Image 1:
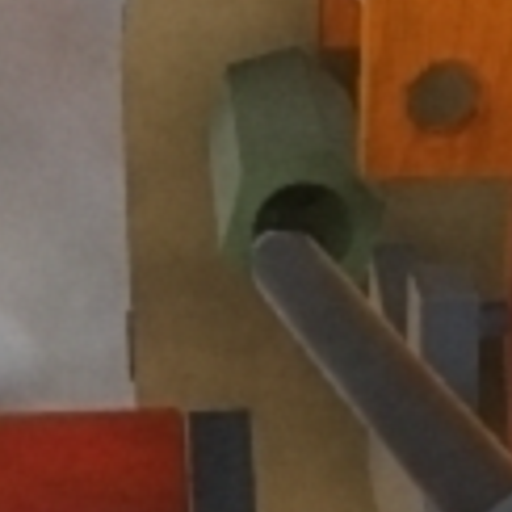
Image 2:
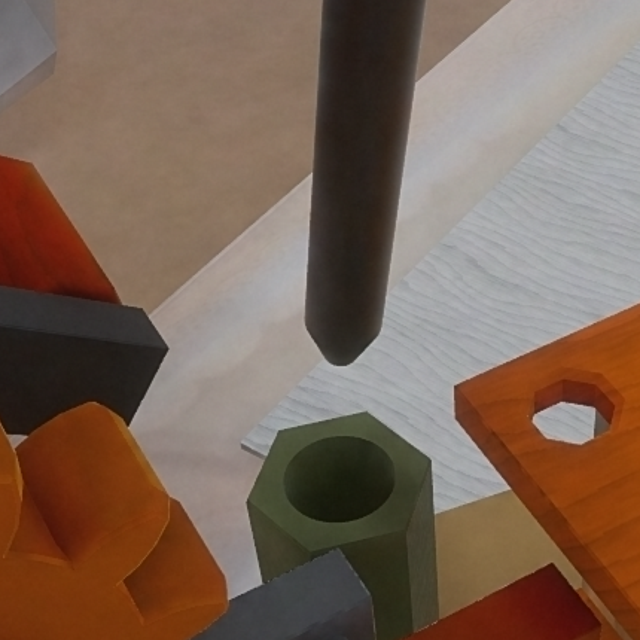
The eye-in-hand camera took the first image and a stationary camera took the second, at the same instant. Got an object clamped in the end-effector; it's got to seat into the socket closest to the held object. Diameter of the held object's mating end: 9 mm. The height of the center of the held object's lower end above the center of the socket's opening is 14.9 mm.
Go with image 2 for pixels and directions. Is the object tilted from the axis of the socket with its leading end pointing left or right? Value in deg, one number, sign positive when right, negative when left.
-7

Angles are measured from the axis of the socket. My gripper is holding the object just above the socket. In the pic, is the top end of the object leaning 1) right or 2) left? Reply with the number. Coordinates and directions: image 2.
1

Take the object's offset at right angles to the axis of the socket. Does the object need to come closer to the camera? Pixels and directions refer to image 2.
Yes.

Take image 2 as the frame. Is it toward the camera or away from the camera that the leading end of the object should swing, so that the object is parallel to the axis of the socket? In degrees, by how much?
toward, 11°

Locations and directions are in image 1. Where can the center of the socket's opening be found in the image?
(303, 230)

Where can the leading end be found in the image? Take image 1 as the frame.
(270, 245)

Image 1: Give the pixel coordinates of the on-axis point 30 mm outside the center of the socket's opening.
(325, 326)

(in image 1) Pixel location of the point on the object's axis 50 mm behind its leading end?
(414, 415)

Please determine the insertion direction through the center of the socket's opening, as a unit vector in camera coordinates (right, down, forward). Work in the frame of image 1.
[-0.22, -0.32, 0.92]

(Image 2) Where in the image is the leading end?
(340, 353)

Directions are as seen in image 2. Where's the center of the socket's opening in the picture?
(339, 478)

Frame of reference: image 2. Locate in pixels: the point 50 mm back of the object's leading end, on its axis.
(370, 41)

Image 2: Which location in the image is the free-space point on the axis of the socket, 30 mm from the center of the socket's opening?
(317, 301)

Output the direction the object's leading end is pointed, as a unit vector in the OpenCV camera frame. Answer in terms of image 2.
[-0.14, 0.54, 0.83]

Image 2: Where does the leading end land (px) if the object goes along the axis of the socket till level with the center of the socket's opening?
(349, 435)

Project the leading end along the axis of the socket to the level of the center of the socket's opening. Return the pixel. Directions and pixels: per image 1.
(262, 201)

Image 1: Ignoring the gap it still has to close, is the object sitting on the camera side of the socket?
Yes

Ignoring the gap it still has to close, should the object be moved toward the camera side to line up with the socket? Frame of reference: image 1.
No

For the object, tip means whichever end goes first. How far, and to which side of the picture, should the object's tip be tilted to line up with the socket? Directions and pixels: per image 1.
13° to the right
